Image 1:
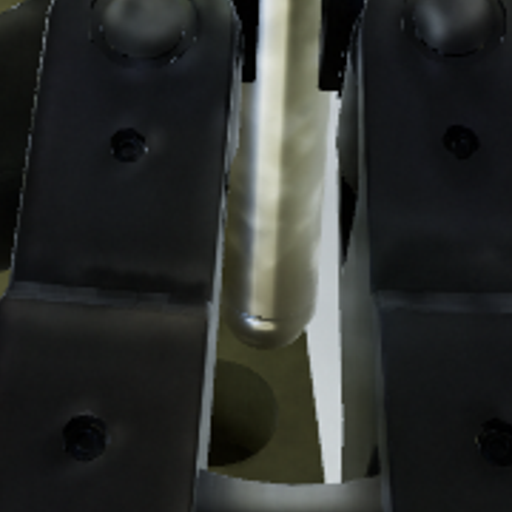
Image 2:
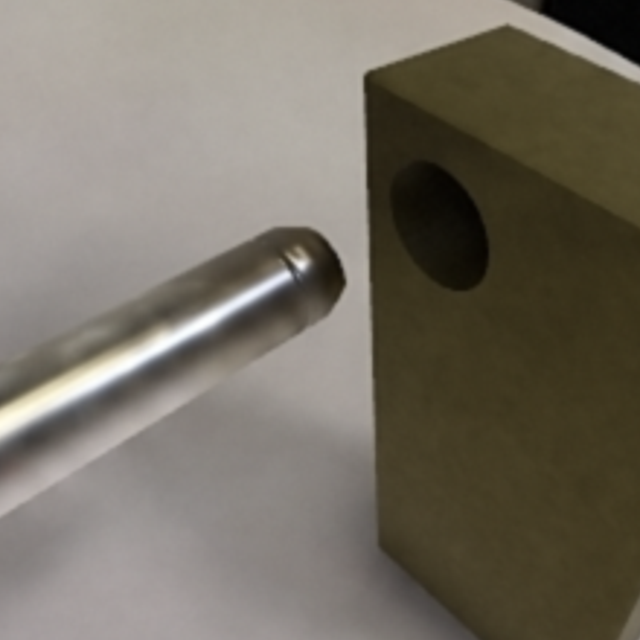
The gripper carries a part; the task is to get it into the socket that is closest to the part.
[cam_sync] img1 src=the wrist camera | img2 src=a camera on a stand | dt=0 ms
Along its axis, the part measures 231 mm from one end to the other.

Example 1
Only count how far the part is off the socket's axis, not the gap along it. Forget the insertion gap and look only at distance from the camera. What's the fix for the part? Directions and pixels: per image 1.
Move it toward the camera.

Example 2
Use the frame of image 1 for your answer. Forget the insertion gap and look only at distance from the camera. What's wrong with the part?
Too far from the camera.

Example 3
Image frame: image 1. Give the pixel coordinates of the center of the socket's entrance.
[209, 411]

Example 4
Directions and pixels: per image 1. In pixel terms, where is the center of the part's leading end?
[265, 329]

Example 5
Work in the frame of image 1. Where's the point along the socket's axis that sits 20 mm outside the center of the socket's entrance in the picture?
[210, 284]

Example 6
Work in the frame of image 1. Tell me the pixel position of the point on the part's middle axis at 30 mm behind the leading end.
[278, 118]

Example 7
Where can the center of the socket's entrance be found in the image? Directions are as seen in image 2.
[437, 228]

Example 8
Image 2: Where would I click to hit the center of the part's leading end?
[329, 258]

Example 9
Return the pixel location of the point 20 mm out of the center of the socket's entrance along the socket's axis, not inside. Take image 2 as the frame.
[289, 310]

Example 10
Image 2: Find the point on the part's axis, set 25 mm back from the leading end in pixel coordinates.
[99, 372]

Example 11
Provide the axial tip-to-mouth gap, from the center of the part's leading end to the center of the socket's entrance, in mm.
10.4 mm

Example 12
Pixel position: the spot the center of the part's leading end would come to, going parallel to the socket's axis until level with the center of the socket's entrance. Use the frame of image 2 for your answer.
[399, 221]

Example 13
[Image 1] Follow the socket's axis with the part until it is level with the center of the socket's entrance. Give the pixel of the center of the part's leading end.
[263, 392]
